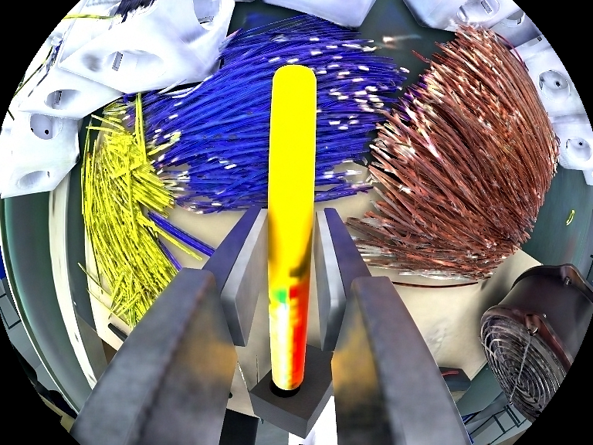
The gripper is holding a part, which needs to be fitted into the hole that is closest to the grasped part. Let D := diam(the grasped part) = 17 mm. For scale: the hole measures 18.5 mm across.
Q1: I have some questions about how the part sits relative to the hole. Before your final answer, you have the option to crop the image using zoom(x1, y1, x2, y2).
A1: zoom(220, 305, 360, 445)
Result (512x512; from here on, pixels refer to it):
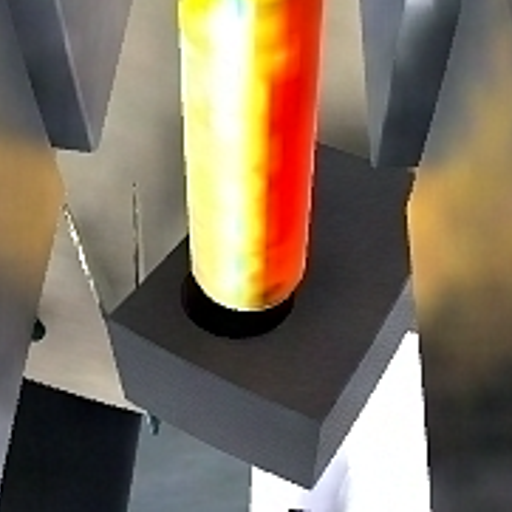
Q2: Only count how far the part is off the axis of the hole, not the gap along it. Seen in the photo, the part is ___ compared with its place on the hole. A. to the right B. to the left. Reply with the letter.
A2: A
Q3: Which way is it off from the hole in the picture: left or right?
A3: Right
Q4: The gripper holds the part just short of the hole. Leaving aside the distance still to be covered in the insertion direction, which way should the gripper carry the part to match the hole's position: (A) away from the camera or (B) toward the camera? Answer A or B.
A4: A
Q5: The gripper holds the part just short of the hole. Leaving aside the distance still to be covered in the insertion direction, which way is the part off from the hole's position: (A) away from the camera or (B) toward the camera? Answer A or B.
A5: B
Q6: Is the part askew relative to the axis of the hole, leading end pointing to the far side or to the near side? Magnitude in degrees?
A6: 1 deg to the near side
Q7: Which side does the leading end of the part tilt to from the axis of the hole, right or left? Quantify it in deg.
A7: 1 deg left
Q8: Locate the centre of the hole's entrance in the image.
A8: (237, 294)
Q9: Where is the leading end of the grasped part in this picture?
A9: (247, 273)
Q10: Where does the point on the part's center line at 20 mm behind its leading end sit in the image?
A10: (248, 191)
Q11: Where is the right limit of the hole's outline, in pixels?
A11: (295, 293)
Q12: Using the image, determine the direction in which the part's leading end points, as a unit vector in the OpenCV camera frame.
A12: [-0.03, 0.98, 0.18]
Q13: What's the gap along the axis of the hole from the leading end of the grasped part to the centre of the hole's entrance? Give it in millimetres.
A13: 9 mm
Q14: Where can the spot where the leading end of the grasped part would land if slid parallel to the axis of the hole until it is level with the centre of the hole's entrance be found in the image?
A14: (248, 304)
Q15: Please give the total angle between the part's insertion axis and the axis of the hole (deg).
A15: 1
